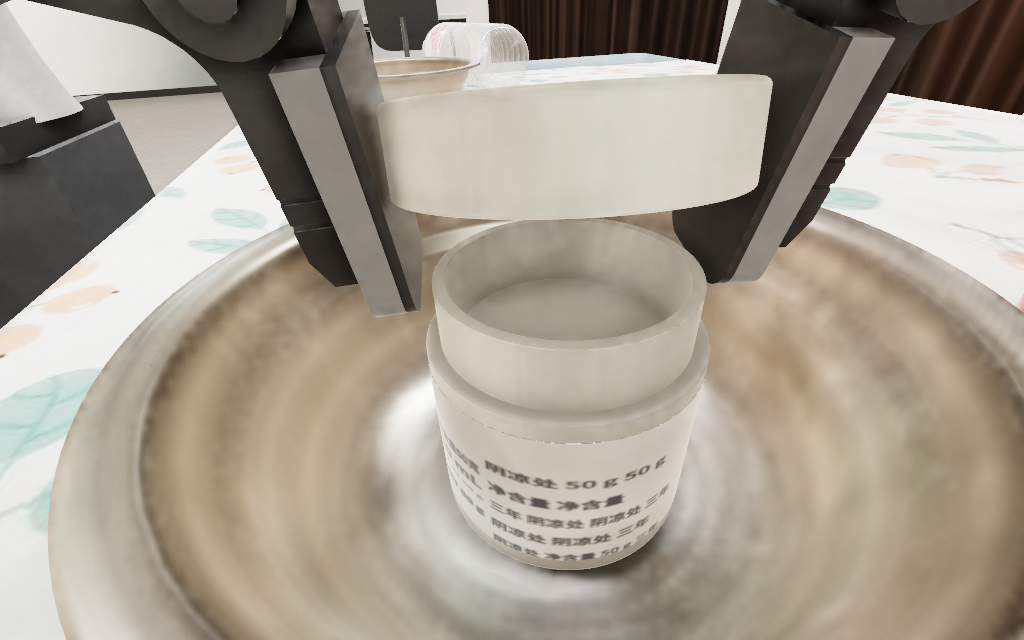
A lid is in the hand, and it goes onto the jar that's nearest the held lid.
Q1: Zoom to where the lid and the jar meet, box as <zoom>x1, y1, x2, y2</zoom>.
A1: <zoom>240, 10, 770, 540</zoom>
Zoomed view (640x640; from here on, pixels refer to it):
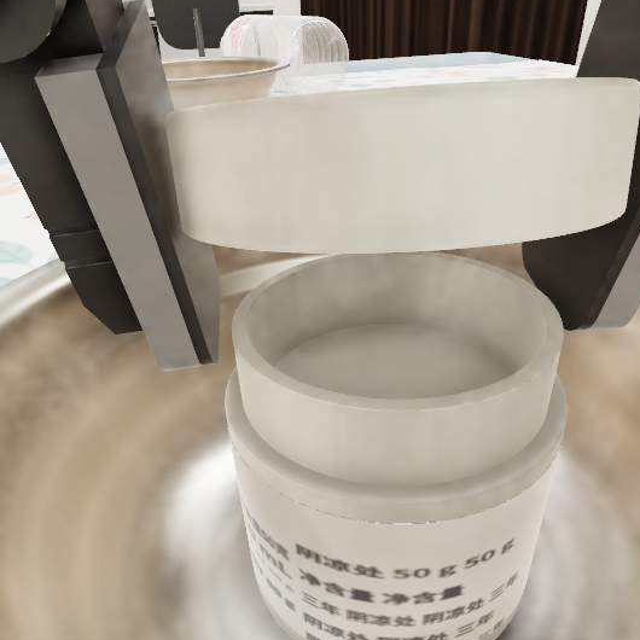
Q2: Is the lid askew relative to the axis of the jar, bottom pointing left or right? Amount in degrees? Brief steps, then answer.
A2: Bottom at (393, 210)
10 mm back along its center line: (392, 121)
If it were straight, that would be at (395, 123)
The difference has a component of 3.3 px left
At about 8.8 px/mm, that's 3.3 / 8.8 = 0.4 mm
Its upper end leans asin(0.4 / 10) = 2° that way, so its bottom points right
Answer: 2° right
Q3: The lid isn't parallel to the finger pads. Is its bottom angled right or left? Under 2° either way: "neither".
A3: neither
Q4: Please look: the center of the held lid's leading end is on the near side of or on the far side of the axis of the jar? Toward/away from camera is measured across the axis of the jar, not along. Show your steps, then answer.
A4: Bottom at (393, 210), jar at (392, 310)
Gap along the axis ≈ 12.9 mm
Pushed straight on, it lands at (391, 304)
Its miss has a component of 6.2 px to the far side
Scale that way ≈ 3.49 px/mm
Offset = 6.2 / 3.49 = 1.8 mm
Answer: Far side
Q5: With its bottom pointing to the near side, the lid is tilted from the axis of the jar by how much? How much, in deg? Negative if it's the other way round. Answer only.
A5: +11
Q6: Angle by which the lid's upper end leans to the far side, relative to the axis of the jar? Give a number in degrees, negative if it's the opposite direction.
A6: +11
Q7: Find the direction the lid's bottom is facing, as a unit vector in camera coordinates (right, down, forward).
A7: [0.06, 0.92, 0.40]
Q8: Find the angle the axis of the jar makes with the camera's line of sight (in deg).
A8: 62
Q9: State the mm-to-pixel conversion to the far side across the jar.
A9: 3.6
